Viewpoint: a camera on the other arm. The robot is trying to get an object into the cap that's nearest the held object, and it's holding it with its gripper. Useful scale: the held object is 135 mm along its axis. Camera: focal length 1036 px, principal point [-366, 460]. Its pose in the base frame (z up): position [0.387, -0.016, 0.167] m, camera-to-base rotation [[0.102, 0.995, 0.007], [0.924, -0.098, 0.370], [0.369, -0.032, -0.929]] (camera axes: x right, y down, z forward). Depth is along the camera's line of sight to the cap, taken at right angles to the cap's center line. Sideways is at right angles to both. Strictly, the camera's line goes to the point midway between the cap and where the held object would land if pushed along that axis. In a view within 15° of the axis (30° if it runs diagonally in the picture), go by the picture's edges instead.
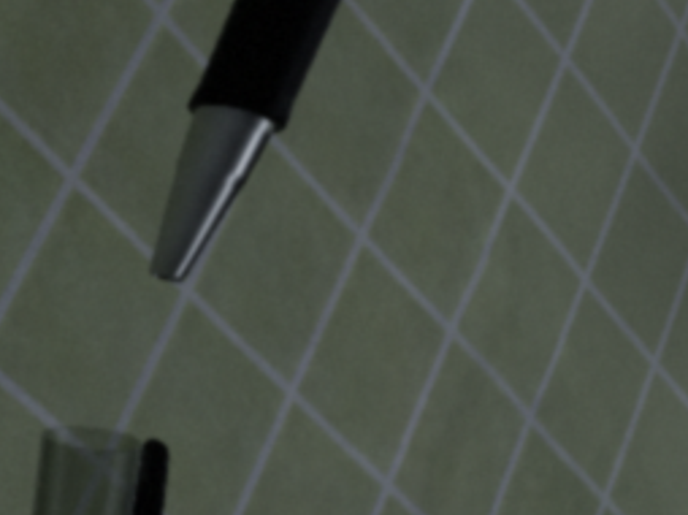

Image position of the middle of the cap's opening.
[91, 438]
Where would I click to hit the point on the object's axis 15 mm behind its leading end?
[233, 122]
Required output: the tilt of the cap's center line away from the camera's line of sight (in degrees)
76
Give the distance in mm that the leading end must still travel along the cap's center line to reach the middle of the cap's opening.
17.2 mm
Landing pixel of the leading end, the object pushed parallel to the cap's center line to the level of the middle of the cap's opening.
[137, 451]
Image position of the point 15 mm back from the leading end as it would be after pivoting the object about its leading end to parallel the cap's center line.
[190, 112]
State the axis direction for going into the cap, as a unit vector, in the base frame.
[0.95, 0.00, -0.30]
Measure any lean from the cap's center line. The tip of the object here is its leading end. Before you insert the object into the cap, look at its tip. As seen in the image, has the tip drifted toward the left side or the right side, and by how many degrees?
The left side, 14 degrees
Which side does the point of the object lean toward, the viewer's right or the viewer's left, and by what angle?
The viewer's left, 14°
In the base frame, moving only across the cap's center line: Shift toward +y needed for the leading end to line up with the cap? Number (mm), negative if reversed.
-0.5
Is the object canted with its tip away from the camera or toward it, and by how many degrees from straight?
Tip toward the camera, 12°
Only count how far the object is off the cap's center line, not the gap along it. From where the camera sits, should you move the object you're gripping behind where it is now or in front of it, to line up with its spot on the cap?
Behind
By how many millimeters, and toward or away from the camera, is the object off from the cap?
3.3 mm toward the camera.
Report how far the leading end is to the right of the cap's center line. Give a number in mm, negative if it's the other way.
4.5
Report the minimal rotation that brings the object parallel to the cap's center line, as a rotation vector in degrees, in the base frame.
[6, -3, 18]
